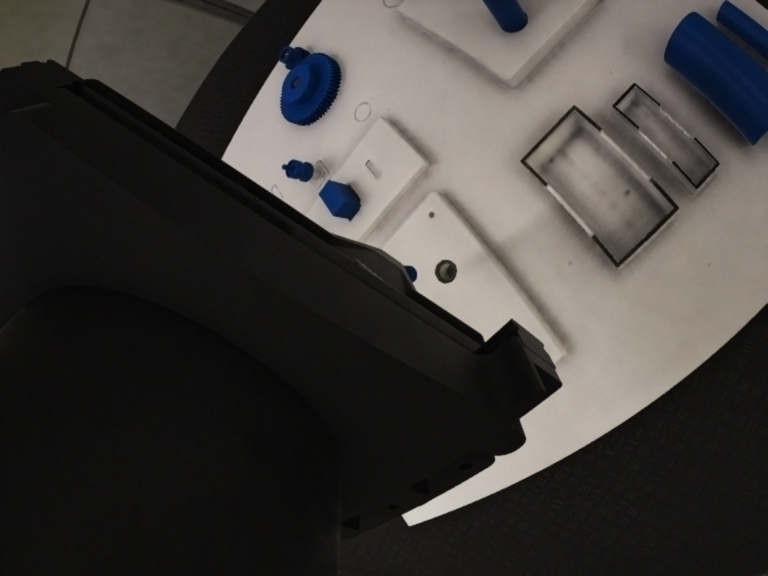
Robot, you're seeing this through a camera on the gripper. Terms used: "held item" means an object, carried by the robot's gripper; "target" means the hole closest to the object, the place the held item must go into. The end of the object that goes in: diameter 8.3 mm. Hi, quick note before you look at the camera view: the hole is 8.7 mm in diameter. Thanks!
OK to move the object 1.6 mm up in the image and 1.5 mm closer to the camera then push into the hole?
No. Swing the object's tail end 6 deg farther from the camera, pivoting on its leading end. Then make that move, and slide it straight in.
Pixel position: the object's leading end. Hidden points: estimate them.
(409, 274)
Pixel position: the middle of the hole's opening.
(445, 271)
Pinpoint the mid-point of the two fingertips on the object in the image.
(377, 271)
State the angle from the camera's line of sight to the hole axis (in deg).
27
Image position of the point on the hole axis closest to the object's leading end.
(411, 271)
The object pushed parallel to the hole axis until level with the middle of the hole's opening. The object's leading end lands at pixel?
(443, 274)
